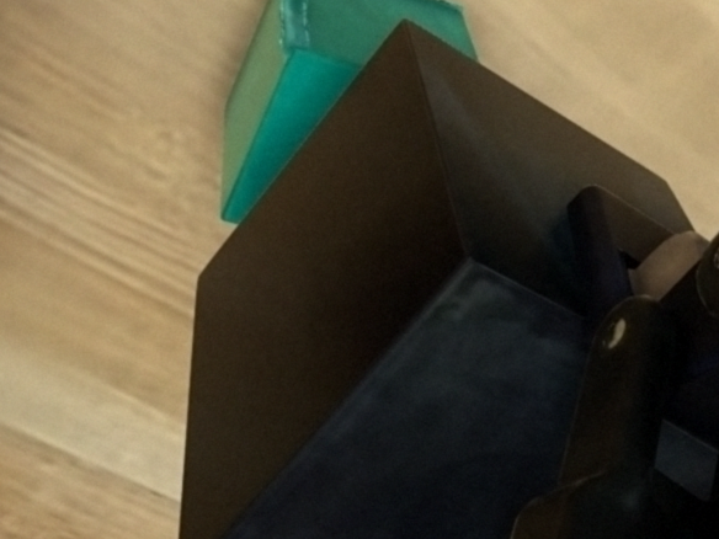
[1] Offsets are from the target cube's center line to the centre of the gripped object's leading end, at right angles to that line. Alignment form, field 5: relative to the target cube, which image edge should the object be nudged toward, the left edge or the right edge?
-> Left edge

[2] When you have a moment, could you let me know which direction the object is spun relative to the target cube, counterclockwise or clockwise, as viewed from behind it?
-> Clockwise

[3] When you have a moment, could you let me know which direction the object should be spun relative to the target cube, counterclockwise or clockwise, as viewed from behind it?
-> Counterclockwise

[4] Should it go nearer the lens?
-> Yes

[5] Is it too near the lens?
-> No
